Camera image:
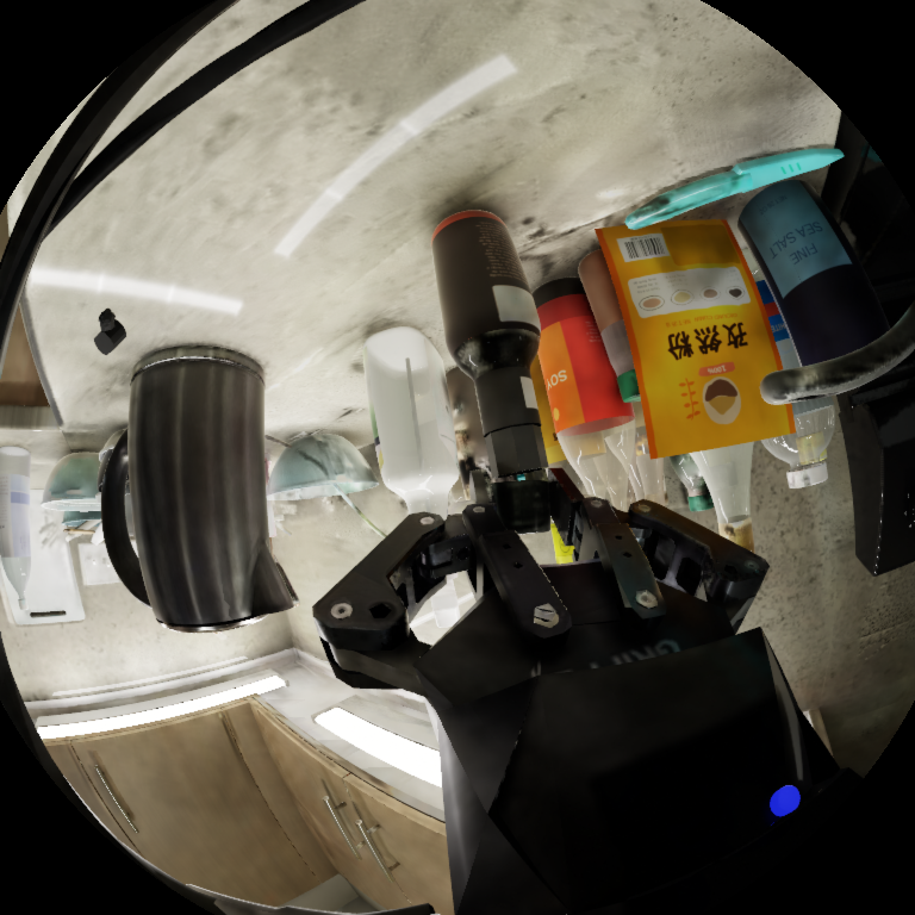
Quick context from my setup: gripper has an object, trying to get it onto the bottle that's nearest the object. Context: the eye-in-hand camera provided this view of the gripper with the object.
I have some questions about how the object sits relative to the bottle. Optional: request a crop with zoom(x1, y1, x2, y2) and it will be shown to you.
zoom(440, 440, 560, 560)
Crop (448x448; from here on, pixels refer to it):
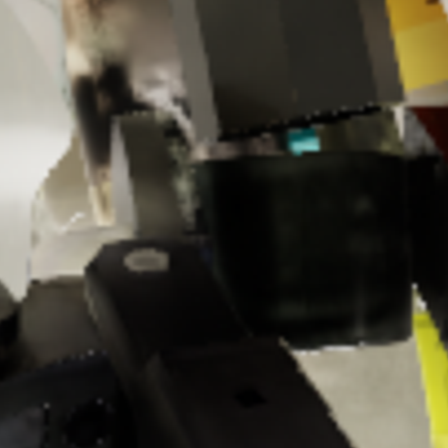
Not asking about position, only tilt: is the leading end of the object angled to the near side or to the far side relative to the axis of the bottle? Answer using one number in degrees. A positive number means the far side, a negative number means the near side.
4
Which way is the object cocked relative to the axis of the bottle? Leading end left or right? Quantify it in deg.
right, 7°
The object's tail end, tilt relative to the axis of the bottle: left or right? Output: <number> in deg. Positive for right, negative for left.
-7
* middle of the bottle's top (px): (301, 124)
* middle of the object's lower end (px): (280, 165)
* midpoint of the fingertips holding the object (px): (285, 181)
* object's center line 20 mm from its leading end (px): (289, 316)
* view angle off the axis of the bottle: 87°
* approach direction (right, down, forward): [-0.17, -0.98, 0.14]
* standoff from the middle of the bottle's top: 5 mm
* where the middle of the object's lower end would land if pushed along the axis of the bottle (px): (274, 129)
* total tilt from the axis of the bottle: 8°
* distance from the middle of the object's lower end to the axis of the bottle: 4 mm
